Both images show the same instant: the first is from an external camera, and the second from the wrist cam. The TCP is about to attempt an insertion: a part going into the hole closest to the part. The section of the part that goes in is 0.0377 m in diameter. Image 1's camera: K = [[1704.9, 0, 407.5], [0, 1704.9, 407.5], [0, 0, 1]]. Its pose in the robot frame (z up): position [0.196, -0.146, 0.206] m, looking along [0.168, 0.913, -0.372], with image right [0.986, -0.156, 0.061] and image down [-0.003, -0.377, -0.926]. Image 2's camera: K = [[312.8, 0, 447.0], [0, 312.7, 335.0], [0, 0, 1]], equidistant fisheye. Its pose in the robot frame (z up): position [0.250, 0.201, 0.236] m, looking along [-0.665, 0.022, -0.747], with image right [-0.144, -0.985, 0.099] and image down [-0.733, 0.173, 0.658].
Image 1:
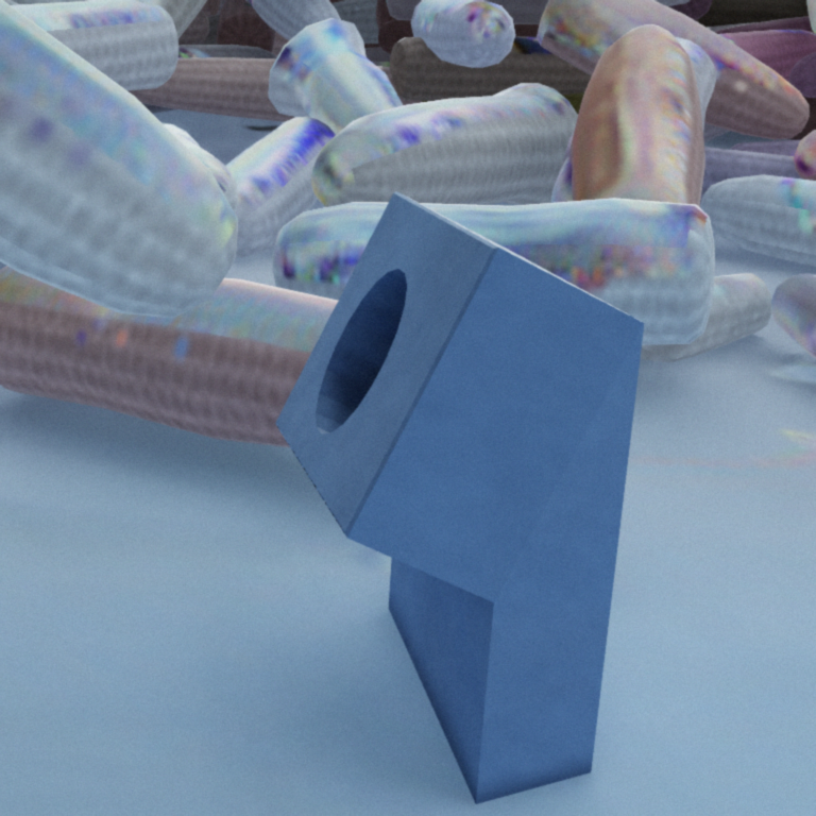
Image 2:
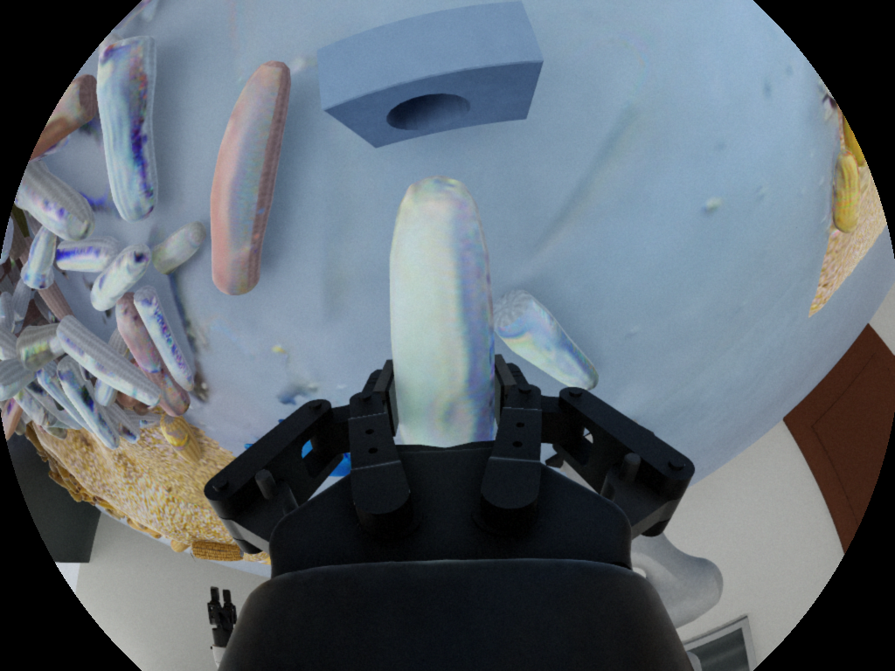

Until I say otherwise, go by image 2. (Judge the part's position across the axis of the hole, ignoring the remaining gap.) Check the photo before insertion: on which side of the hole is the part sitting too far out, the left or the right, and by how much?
The left, 2 mm
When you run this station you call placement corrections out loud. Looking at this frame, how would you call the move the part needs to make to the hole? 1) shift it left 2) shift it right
2
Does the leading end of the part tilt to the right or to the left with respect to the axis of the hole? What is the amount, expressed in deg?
Right, 7°
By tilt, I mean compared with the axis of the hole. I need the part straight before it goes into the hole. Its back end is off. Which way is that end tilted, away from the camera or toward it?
Toward the camera.
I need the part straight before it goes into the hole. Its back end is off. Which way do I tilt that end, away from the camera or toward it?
Away from the camera.
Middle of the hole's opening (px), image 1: x=360, y=351
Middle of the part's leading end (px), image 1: x=220, y=278
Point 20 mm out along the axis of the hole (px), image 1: x=277, y=311
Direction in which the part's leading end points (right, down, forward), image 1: [0.81, 0.54, 0.22]
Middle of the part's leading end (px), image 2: x=436, y=179
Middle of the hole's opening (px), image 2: x=428, y=113
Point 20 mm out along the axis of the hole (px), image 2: x=436, y=151
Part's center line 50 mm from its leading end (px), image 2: x=441, y=290
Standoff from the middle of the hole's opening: 34 mm
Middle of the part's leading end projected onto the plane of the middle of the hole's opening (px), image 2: x=424, y=113
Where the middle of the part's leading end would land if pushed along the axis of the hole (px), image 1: x=359, y=345
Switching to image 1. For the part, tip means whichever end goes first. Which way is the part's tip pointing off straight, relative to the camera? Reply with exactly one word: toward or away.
toward
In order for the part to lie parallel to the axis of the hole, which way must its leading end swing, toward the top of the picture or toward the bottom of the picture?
Up
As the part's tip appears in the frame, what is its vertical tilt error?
Tip tilted down
